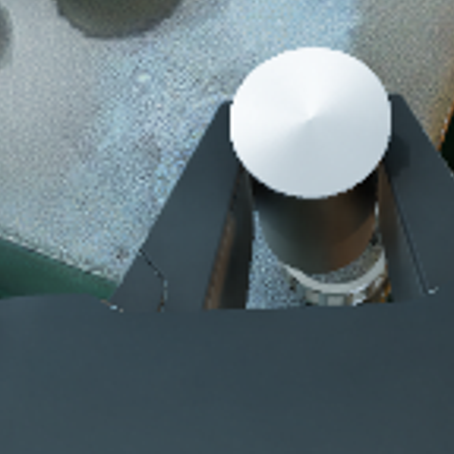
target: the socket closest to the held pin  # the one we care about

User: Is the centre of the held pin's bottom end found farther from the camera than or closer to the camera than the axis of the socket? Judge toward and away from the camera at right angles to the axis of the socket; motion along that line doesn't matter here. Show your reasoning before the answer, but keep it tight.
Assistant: Leading end at [317, 218], socket at [334, 236]
Gap along the axis ≈ 39.6 mm
Pushed straight in, it lands at [317, 276]
Its miss has a component of 39.9 px closer to the camera
Scale that way ≈ 4.68 px/mm
Offset = 39.9 / 4.68 = 8.5 mm
=> Closer

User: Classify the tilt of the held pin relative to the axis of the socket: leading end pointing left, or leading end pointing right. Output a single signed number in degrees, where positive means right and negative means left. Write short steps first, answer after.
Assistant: Leading end at [317, 218]
30 mm back along its center line: [313, 159]
If it were straight, that would be at [318, 158]
The difference has a component of 4.8 px left
At about 6.82 px/mm, that's 4.8 / 6.82 = 0.7 mm
Its top leans asin(0.7 / 30) = 1° that way, so its leading end points right
=> 1

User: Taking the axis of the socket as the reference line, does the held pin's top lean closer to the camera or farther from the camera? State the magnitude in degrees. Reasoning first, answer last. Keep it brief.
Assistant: Leading end at [317, 218]
30 mm back along its center line: [313, 159]
If it were straight, that would be at [318, 158]
The difference has a component of 1.2 px closer to the camera
At about 6.4 px/mm, that's 1.2 / 6.4 = 0.2 mm
Its top leans asin(0.2 / 30) = 0° that way
=> 0°

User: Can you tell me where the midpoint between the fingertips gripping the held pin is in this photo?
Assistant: [304, 120]

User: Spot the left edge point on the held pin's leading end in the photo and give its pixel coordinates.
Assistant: [260, 217]

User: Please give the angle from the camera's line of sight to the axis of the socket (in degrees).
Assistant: 16

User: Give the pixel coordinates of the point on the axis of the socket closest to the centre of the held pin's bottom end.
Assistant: [338, 172]
